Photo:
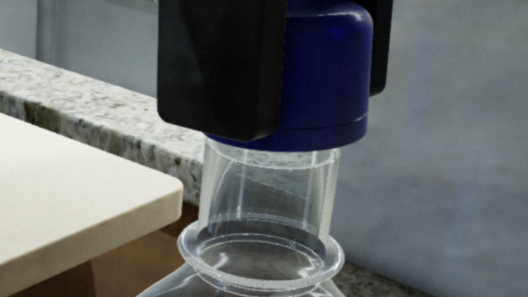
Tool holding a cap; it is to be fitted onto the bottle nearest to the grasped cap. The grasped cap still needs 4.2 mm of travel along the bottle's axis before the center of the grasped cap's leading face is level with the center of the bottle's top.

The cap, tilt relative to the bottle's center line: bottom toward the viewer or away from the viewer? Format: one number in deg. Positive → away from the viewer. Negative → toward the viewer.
-2
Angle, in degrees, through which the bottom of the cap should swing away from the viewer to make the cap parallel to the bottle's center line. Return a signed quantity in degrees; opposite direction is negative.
2
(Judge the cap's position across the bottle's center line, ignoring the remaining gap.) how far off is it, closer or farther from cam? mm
closer, 1.4 mm
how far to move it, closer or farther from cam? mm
farther, 1.4 mm
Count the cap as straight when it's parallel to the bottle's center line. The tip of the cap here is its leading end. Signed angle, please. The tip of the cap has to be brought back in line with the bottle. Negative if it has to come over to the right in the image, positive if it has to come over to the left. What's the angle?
4°
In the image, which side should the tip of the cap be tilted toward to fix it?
Left
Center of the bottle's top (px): [272, 146]
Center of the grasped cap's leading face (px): [281, 128]
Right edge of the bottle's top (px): [341, 153]
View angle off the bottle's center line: 71°
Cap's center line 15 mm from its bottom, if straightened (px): [291, 47]
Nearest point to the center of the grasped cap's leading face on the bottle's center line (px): [274, 124]
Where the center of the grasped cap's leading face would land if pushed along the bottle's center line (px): [279, 149]
